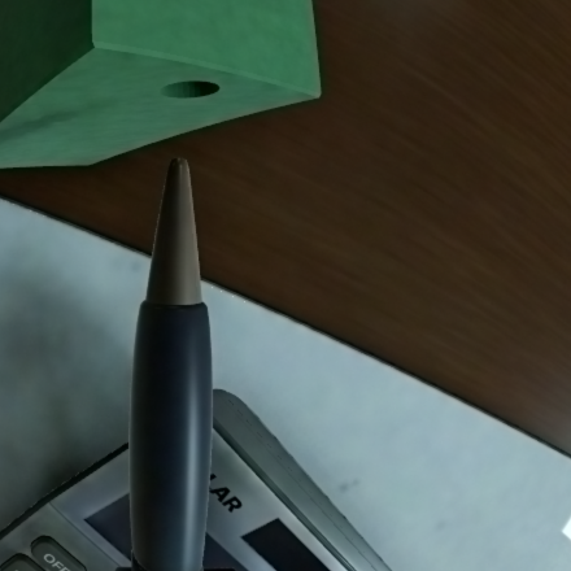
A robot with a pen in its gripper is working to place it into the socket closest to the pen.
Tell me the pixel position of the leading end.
(179, 157)
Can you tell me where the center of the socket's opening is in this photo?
(189, 89)
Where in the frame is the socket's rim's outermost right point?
(220, 88)
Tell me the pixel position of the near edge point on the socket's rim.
(189, 81)
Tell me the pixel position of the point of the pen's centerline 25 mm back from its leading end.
(169, 370)
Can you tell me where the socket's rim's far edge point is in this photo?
(189, 97)
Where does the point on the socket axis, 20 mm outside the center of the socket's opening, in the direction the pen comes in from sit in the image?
(199, 252)
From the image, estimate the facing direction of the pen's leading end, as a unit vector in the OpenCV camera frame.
[0.06, -0.96, -0.26]
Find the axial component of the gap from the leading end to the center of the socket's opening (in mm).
9
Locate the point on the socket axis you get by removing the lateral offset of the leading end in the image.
(193, 159)
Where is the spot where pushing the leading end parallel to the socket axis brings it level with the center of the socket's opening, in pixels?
(174, 84)
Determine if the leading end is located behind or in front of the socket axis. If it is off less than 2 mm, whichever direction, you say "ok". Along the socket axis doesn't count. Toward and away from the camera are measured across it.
in front
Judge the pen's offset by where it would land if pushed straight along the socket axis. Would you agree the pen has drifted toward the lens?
Yes
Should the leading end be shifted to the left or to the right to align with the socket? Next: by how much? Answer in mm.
2 mm right
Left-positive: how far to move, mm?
-2 mm
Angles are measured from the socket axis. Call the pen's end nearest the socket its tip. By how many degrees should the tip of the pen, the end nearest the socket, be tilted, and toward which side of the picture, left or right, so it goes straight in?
6.6° to the left
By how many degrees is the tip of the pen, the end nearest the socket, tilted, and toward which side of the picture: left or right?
6.6° to the right
